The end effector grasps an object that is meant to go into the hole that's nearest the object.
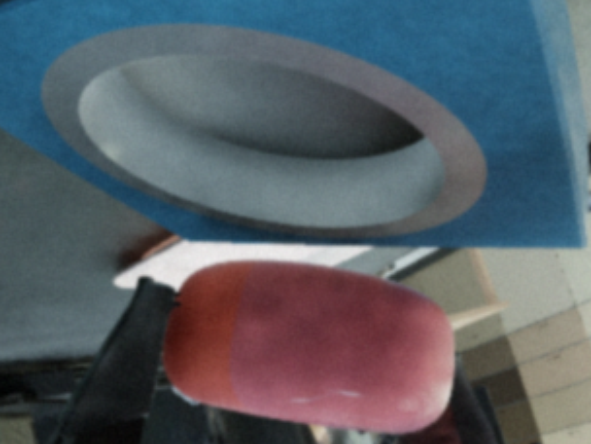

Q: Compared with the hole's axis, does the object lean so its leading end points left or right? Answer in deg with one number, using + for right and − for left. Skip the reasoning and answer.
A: -1
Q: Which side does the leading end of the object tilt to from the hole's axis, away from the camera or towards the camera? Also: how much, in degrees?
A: Away, 1°
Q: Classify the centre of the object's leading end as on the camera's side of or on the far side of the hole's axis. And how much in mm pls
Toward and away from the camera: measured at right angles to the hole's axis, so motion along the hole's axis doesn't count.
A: Far side, 29.1 mm
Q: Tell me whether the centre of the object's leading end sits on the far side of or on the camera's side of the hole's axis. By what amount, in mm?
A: Far side, 29.1 mm
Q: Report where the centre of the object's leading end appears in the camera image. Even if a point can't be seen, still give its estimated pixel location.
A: (318, 293)
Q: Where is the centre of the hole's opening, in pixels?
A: (257, 161)
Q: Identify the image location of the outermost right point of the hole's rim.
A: (437, 196)
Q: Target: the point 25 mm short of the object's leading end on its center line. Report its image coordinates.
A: (299, 412)
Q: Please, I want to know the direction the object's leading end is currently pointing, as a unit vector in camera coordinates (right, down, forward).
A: [0.16, -0.92, 0.37]
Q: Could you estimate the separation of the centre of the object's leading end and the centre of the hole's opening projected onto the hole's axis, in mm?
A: 14.2 mm
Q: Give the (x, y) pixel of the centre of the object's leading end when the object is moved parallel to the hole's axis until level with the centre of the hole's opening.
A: (329, 229)
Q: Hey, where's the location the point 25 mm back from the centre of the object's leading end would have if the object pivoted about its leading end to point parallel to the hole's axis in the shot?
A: (297, 411)
